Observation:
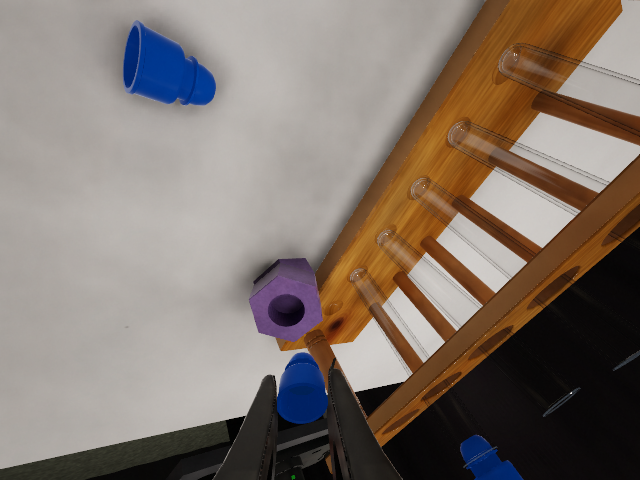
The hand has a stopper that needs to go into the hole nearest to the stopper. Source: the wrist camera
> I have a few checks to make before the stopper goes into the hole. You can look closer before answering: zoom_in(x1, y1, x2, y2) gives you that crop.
zoom_in(190, 260, 390, 460)
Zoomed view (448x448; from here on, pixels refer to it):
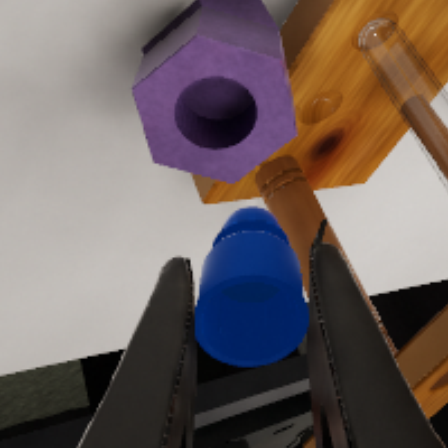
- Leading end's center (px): (251, 224)
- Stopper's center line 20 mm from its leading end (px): (251, 322)
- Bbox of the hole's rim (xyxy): [174, 76, 257, 149]
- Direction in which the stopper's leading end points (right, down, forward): [-0.06, -0.29, 0.96]
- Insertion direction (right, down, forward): [-0.05, -0.30, 0.95]
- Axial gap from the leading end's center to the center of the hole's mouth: 31.5 mm
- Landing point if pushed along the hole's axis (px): (252, 123)
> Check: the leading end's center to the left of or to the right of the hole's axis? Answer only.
Right
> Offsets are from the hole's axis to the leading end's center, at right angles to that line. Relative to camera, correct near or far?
Near
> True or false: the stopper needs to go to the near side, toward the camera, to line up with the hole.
True
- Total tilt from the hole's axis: 1°
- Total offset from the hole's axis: 8.2 mm
